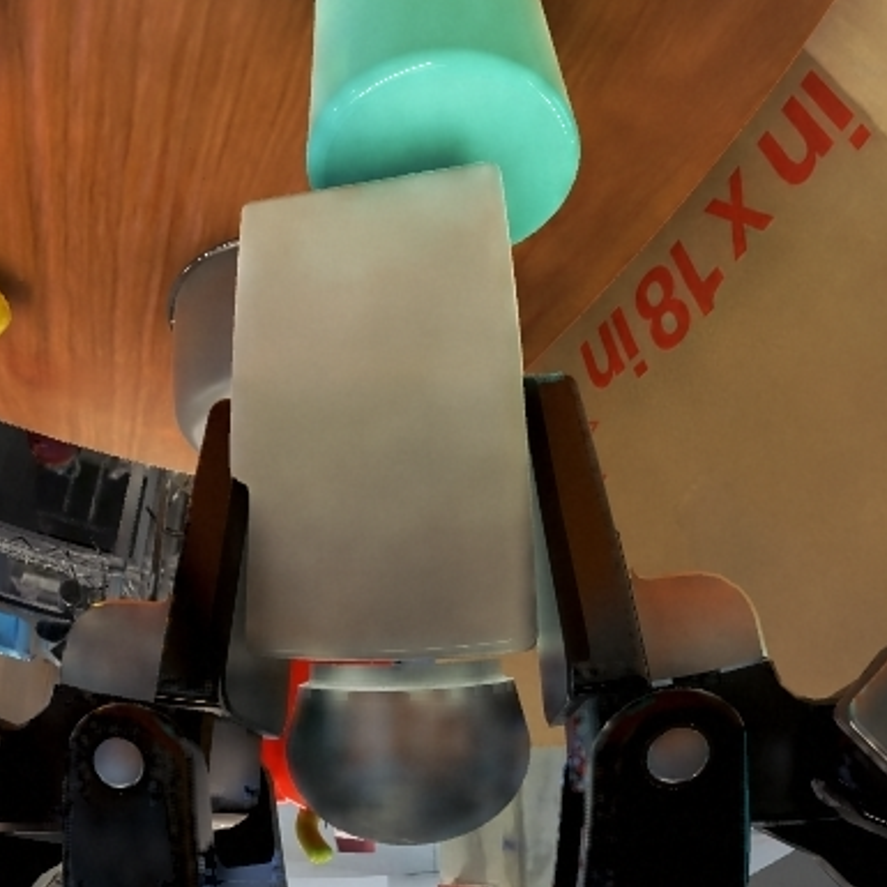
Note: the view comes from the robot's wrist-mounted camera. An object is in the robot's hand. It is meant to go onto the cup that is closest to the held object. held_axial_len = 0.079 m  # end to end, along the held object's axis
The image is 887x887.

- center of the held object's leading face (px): (392, 258)
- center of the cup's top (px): (446, 178)
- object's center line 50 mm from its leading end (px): (403, 604)
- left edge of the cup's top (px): (308, 185)
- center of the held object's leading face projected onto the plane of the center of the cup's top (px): (392, 246)
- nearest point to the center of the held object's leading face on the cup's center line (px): (447, 190)

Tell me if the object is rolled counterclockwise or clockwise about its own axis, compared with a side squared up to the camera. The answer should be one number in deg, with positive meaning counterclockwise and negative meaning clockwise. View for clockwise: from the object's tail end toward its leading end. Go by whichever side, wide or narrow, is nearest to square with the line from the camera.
11

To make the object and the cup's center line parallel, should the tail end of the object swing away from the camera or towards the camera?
towards

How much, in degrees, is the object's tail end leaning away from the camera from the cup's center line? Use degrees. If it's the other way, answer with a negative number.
4

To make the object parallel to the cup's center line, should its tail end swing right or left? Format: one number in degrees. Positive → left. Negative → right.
1

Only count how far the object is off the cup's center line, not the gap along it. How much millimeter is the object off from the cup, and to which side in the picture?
8 mm to the left

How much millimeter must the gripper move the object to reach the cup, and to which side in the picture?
8 mm to the right

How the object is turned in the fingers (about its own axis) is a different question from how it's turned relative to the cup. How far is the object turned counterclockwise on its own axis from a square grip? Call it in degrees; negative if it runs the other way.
6

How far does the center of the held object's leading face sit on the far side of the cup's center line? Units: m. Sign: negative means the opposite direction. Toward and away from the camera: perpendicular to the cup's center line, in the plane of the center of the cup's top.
0.013
